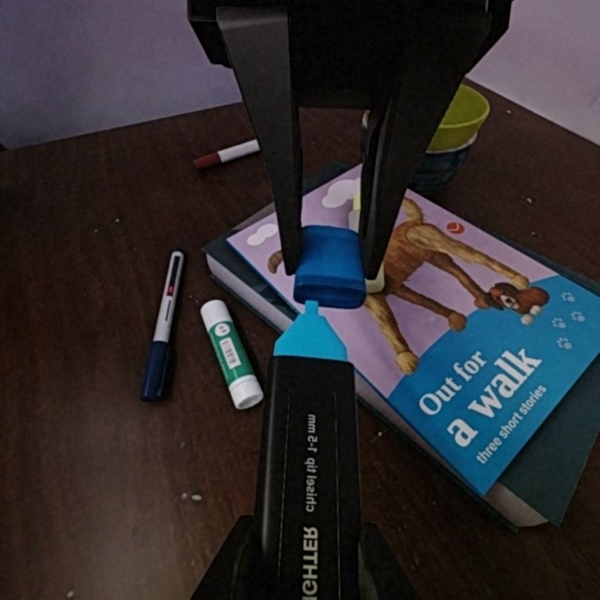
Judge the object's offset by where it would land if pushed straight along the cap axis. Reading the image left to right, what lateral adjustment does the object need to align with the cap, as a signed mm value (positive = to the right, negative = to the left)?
+6.4 mm

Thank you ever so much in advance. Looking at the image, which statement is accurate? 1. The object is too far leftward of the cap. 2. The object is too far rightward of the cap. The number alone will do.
1

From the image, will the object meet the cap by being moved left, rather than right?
No

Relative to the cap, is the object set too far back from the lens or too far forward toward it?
Too far forward toward the lens, 2.1 mm.

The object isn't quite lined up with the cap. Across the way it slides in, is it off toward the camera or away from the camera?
toward

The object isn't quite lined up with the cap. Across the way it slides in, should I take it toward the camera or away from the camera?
away
